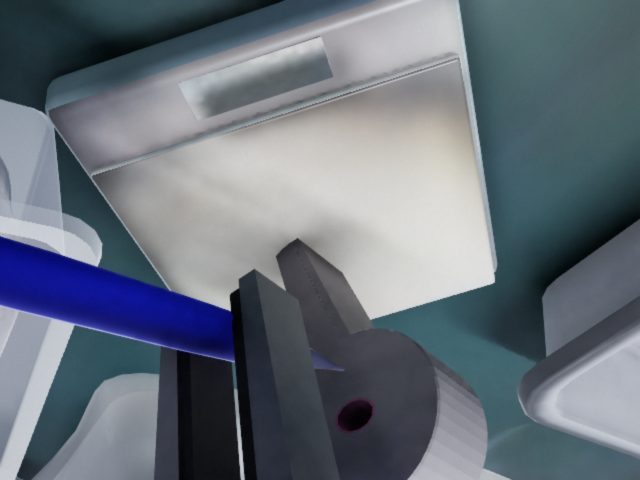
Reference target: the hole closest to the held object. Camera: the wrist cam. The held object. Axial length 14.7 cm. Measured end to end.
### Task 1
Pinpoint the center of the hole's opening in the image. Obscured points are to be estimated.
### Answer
(354, 415)
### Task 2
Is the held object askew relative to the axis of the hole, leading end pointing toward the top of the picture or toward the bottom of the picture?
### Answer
Up
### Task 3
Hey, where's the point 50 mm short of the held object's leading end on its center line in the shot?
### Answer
(205, 330)
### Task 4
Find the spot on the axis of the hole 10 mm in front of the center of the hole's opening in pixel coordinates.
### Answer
(331, 401)
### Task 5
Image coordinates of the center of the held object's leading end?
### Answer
(343, 369)
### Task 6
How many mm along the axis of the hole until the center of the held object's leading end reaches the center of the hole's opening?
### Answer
12 mm
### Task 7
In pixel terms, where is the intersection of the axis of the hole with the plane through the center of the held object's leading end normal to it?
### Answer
(325, 398)
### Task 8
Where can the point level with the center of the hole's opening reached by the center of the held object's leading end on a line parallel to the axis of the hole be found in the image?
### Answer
(371, 387)
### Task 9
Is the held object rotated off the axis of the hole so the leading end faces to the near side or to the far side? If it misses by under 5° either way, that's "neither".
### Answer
Far side
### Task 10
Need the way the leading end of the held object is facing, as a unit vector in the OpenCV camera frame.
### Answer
[0.54, 0.28, 0.79]
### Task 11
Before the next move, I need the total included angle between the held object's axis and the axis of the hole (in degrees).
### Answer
14°
